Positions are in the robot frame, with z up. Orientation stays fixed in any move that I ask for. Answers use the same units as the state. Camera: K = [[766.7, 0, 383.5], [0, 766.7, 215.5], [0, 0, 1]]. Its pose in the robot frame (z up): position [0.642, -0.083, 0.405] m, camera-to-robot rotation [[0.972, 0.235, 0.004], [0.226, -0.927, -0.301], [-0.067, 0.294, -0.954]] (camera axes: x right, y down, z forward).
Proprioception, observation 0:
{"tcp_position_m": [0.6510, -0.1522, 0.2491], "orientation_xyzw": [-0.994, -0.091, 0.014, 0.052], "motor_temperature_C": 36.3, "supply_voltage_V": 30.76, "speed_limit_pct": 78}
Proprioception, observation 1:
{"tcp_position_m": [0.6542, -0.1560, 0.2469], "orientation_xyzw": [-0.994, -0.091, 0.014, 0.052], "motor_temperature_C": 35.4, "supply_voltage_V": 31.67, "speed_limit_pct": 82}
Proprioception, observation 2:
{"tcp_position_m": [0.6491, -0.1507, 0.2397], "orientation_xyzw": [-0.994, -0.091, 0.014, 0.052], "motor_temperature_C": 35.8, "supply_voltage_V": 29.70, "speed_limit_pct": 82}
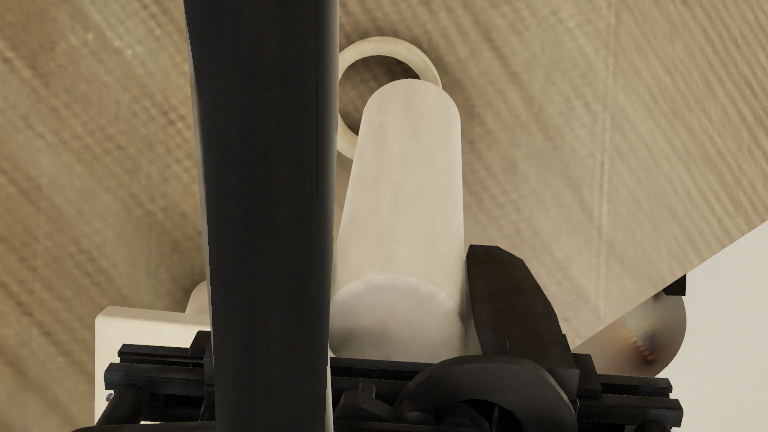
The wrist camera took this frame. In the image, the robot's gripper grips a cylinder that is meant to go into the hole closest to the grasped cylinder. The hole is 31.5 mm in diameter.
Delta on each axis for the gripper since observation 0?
[-0.0019, 0.0015, -0.0094]
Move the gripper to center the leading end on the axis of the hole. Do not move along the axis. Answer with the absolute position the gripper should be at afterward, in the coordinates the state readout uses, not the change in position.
[0.6377, -0.1510, 0.2397]
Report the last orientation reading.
[-0.994, -0.091, 0.014, 0.052]
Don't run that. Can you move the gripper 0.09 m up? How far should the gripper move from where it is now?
[0.0000, 0.0000, 0.0900]
